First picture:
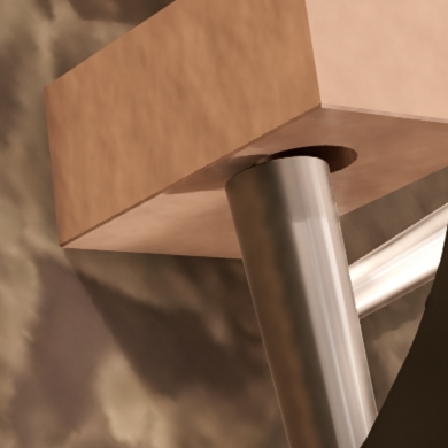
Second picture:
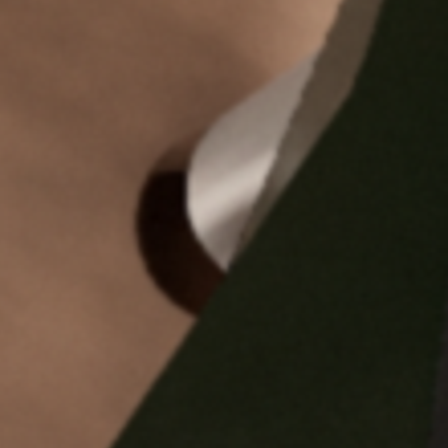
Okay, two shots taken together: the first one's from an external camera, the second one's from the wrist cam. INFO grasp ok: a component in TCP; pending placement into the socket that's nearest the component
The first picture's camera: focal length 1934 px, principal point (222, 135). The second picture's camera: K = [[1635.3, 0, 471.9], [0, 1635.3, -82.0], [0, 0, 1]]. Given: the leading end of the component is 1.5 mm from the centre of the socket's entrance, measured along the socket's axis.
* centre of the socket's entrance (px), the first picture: (303, 163)
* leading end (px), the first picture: (276, 175)
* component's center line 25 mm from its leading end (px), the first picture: (303, 297)
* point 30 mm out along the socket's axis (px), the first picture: (325, 312)
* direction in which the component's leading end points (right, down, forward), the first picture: [-0.20, -0.92, 0.33]
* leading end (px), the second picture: (282, 192)
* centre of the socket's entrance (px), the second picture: (236, 223)
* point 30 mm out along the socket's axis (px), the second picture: (325, 164)
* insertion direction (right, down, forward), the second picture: [-0.39, 0.34, 0.86]
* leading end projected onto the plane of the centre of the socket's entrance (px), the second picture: (278, 194)
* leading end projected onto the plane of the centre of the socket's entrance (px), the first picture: (275, 168)
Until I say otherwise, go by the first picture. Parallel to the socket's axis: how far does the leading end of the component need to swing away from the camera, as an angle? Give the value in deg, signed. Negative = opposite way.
-1
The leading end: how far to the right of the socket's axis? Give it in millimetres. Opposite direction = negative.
-5.6
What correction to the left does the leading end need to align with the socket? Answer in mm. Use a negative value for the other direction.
-5.6
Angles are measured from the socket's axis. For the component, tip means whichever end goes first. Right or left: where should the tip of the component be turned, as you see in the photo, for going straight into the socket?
right
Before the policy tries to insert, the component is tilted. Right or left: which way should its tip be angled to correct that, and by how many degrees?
Right, 4 degrees
